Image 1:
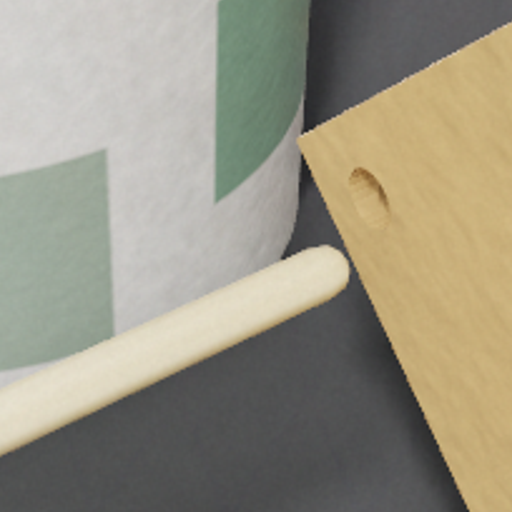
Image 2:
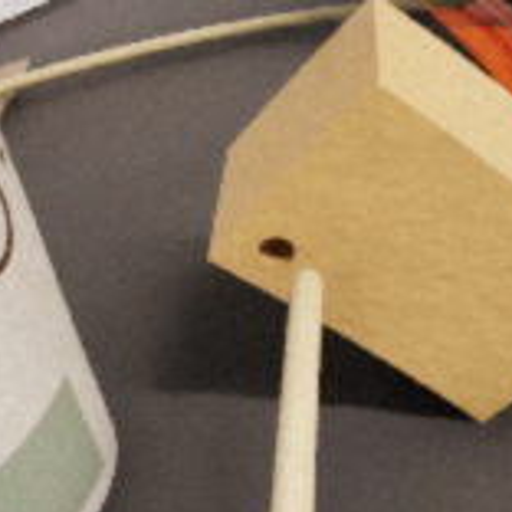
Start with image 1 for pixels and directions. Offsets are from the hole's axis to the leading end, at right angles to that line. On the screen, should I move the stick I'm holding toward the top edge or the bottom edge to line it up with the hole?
top
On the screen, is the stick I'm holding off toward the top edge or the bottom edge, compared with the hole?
bottom
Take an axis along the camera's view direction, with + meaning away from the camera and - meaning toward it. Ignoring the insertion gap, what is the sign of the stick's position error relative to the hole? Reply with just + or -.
-
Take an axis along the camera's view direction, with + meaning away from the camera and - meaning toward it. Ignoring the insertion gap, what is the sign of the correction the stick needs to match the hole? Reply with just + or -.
+
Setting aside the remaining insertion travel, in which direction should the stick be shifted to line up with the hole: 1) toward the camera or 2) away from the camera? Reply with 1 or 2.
2
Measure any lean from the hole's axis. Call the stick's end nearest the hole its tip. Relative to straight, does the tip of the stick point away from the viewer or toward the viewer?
toward
